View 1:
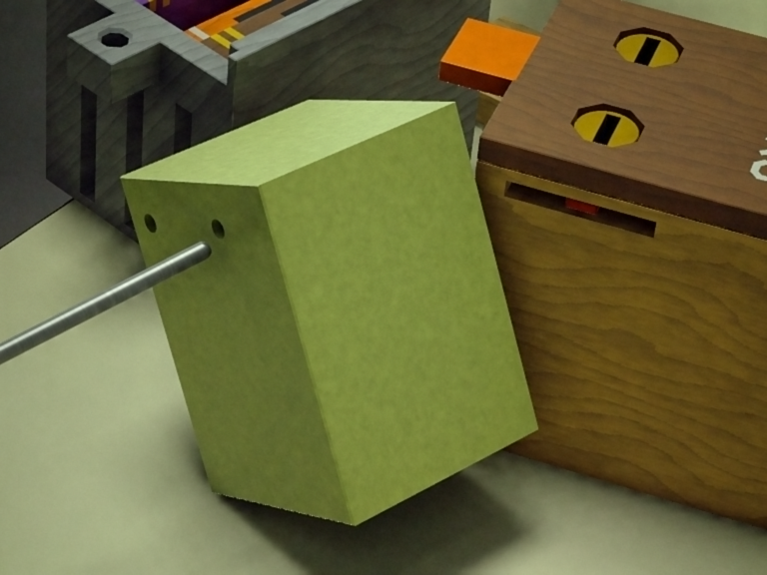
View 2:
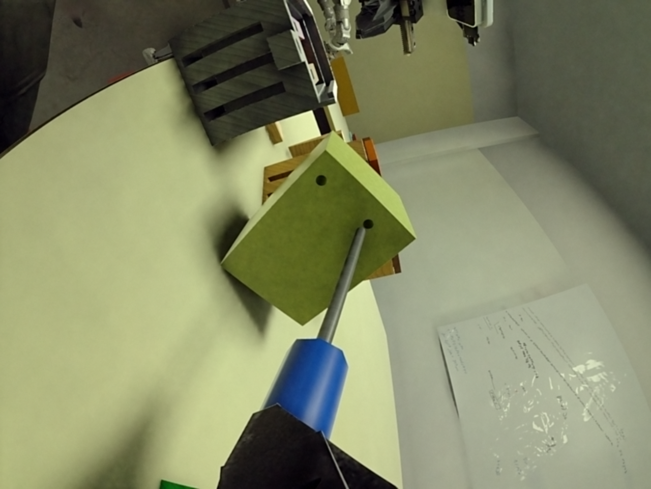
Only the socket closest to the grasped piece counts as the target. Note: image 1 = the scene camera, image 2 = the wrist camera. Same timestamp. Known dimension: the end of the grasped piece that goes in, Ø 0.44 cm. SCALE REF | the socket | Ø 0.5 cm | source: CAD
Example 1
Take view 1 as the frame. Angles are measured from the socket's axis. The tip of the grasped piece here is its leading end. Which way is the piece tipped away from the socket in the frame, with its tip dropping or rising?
rising
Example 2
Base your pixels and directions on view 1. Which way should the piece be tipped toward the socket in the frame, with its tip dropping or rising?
dropping
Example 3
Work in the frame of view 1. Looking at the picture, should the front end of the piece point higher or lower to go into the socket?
lower
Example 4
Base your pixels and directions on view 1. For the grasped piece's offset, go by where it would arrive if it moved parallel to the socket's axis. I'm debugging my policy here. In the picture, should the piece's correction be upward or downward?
Upward
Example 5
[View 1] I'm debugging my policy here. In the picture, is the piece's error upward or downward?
Downward
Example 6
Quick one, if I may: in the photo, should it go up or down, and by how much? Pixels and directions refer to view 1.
Up, 3 mm
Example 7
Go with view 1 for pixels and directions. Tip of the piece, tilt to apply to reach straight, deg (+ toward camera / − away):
-9°
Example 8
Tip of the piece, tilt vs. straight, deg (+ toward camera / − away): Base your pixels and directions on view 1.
9°
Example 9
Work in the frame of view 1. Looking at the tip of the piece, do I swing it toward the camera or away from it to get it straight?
Away
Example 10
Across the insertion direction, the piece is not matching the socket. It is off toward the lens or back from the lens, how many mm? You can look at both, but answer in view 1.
Back from the lens, 2 mm.
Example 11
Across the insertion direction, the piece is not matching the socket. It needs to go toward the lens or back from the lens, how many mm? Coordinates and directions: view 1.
Toward the lens, 2 mm.
